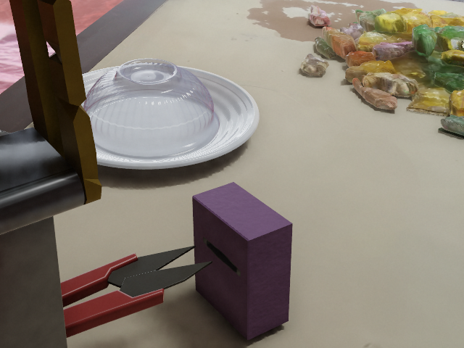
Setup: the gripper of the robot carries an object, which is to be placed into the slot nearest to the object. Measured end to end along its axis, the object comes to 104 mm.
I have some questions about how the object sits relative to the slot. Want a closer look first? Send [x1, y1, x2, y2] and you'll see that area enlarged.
[40, 88, 300, 348]
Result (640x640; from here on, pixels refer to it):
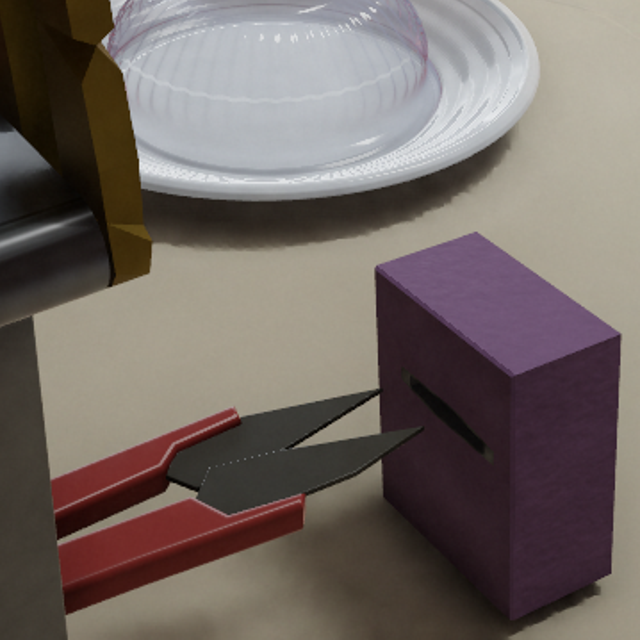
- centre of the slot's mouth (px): [445, 413]
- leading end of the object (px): [403, 408]
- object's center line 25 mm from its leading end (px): [256, 464]
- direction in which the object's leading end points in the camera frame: [0.83, -0.27, 0.48]
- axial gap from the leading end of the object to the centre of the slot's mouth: 8.1 mm
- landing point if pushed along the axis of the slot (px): [448, 391]

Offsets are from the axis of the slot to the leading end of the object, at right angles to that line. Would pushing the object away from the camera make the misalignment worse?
No

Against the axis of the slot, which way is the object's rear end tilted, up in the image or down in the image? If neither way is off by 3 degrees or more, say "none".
none

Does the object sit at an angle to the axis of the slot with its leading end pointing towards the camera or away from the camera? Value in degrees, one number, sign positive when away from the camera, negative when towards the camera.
-1

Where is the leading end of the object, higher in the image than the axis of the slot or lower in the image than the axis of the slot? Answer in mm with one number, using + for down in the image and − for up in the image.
-3.1

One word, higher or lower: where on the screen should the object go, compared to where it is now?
lower
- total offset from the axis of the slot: 4.6 mm
